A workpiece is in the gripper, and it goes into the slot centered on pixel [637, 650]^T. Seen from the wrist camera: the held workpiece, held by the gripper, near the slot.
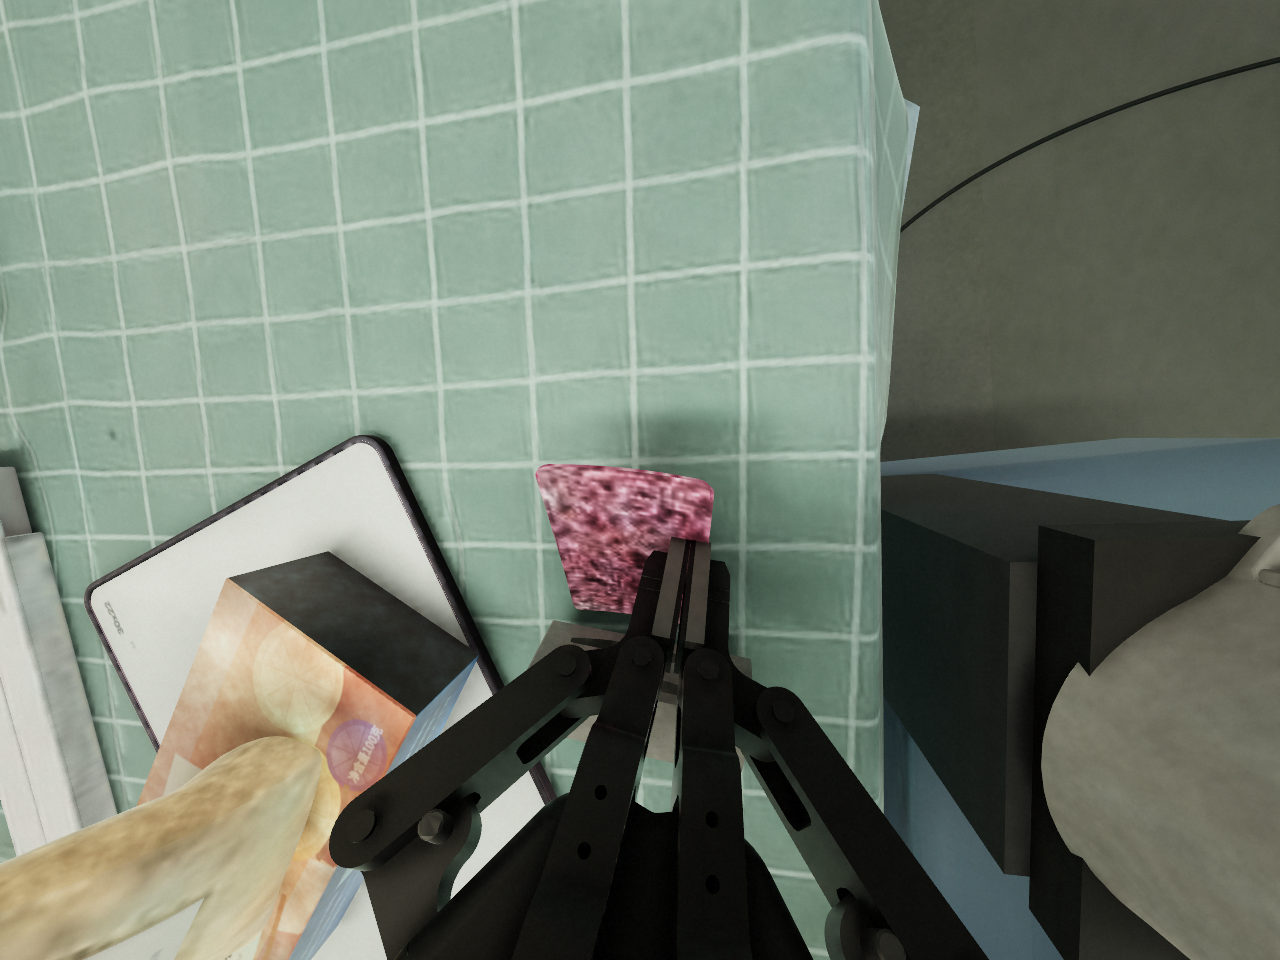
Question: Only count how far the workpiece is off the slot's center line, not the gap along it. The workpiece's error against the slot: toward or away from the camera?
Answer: Away
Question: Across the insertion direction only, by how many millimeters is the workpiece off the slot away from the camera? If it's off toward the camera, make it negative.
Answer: +12.9 mm
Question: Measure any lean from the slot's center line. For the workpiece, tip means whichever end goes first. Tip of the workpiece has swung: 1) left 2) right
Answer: 2
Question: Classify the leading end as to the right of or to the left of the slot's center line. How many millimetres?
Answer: Left, 1.8 mm
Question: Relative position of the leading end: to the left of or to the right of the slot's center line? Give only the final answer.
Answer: Left
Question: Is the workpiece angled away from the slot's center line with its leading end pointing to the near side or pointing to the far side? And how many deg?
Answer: Far side, 18°
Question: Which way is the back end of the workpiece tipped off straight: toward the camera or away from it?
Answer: The back end is tipped toward the camera.
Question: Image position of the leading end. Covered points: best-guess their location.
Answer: (636, 616)
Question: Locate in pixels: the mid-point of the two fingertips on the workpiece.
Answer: (686, 571)
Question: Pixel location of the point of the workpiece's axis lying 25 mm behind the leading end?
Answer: (632, 584)
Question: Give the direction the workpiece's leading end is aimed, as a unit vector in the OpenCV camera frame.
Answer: [0.04, 0.73, 0.69]
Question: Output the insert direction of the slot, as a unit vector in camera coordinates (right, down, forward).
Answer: [-0.06, 0.90, 0.43]
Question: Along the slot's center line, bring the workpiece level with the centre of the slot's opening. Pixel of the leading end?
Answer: (635, 626)
